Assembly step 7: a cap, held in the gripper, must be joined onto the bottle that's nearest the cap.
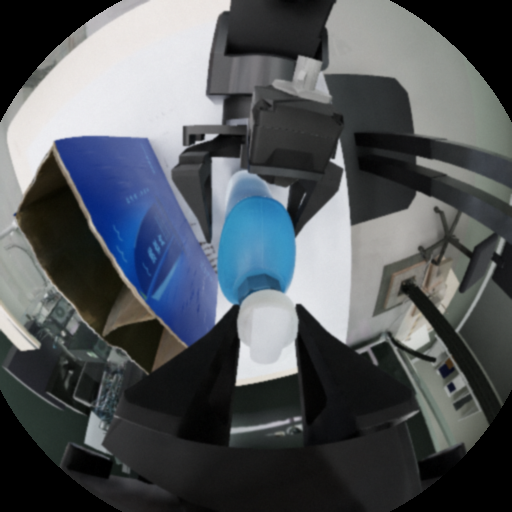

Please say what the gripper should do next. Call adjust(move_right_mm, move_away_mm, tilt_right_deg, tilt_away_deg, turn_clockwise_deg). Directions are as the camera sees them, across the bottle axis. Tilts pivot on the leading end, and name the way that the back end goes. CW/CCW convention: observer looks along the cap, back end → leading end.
adjust(-2.1, -4.3, 6, 15, 0)
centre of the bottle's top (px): (261, 303)
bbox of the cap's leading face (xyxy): [239, 289, 295, 335]
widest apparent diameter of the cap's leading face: 56 px
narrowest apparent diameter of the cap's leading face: 46 px
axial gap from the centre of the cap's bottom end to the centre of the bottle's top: 5 mm
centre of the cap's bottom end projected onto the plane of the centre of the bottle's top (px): (266, 307)
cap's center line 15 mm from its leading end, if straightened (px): (271, 335)
